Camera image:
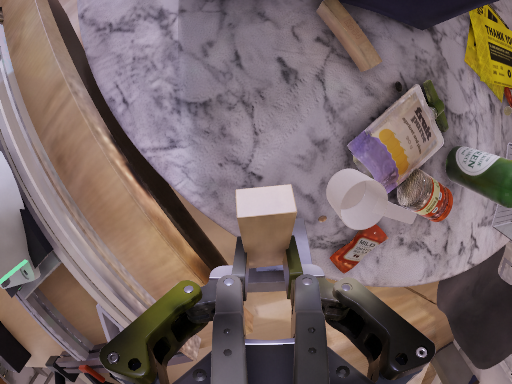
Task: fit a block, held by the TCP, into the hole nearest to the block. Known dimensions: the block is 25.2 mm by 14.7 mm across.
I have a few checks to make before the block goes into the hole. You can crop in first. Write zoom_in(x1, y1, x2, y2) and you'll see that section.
zoom_in(130, 130, 320, 320)
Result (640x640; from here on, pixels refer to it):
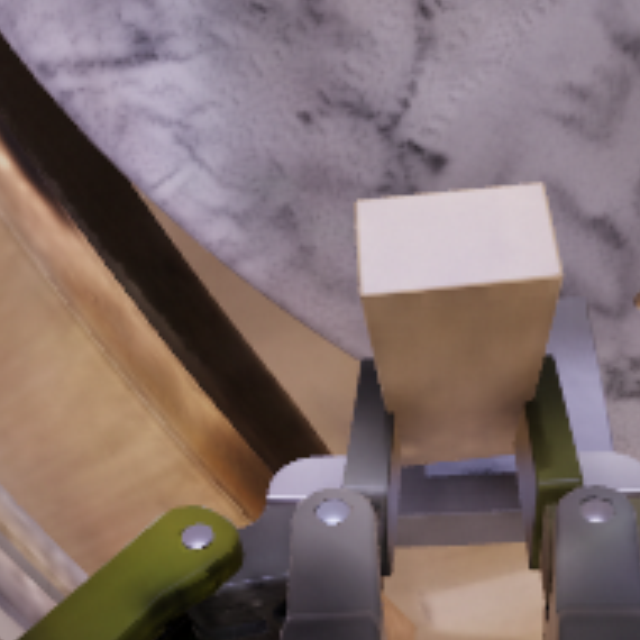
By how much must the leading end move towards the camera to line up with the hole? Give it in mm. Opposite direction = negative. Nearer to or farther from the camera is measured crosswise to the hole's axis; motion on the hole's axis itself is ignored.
-1.9
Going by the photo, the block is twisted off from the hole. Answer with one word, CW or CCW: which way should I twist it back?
CW
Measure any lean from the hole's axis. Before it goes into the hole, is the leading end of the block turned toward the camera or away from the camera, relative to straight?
away
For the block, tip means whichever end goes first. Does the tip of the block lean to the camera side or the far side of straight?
It leans to the far side, by 12.2°.
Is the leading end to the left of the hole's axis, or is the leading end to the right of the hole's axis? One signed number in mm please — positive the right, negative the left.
-5.5
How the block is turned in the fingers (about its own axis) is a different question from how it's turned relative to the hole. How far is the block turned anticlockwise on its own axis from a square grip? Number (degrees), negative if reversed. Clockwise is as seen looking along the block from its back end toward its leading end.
5.5
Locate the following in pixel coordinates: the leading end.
[456, 428]
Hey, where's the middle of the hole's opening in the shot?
[481, 443]
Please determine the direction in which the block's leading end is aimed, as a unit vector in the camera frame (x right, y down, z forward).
[0.04, 0.57, 0.82]
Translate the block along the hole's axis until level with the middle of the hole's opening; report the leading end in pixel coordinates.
[457, 451]
